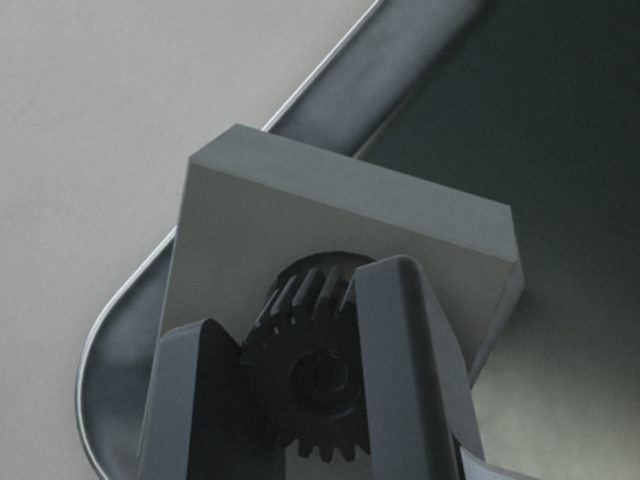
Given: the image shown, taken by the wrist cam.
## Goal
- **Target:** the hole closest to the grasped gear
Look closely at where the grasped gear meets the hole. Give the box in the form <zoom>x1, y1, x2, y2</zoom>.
<zoom>210, 140, 530, 460</zoom>
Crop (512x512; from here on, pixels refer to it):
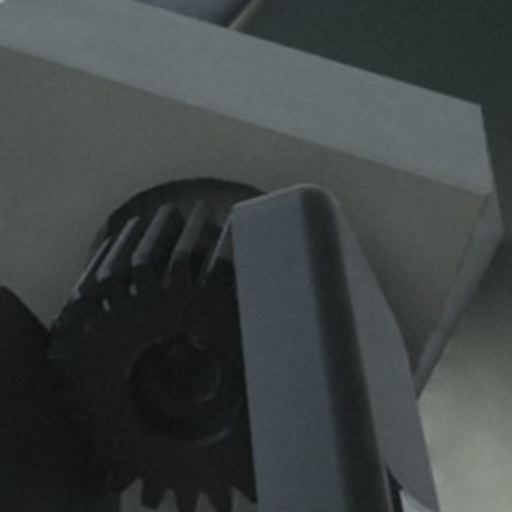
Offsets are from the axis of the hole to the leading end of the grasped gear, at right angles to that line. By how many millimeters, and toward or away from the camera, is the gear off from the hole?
1.6 mm toward the camera.
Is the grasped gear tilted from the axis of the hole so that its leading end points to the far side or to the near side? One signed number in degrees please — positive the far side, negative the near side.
5
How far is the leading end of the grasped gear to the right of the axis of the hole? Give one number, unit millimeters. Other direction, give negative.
0.3
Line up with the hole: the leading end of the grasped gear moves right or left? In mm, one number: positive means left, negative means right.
0.3
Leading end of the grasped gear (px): (207, 322)
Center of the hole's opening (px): (212, 301)
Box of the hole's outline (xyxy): [84, 177, 346, 414]
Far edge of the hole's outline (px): (175, 405)
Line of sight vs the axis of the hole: 31°
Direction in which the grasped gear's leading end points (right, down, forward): [0.18, -0.29, 0.94]
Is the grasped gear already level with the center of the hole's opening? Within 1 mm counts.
No
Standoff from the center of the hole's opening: 6.1 mm
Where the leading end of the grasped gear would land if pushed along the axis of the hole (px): (220, 287)
